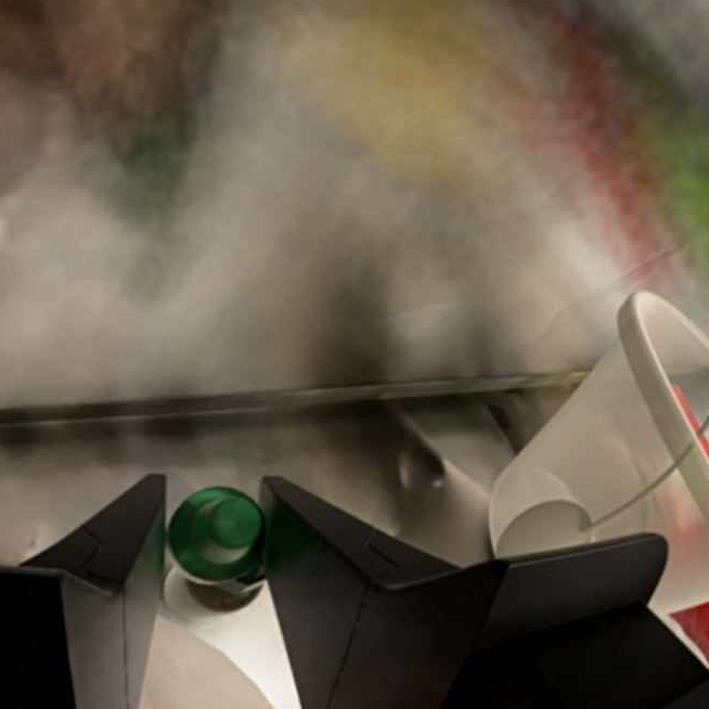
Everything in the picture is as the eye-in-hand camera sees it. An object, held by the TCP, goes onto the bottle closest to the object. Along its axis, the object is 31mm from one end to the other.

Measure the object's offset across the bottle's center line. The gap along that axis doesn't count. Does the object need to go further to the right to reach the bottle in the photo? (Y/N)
Y

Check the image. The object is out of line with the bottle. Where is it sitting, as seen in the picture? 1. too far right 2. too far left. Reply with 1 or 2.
2

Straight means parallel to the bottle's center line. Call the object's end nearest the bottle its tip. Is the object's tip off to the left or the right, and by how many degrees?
The right, 8°

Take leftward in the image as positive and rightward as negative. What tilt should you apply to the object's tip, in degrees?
8°

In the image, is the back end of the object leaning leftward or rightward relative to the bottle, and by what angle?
Leftward, 8°

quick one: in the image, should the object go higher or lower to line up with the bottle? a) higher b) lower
b

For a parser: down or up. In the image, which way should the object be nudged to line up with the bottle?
down

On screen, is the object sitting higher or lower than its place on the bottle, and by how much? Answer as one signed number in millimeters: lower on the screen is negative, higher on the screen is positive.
+1 mm

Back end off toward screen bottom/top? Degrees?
Toward screen bottom, 11°

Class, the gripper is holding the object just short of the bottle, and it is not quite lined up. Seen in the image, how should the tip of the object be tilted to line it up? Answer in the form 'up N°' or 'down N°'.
down 11°

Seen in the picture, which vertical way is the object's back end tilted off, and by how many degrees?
Down, 11°
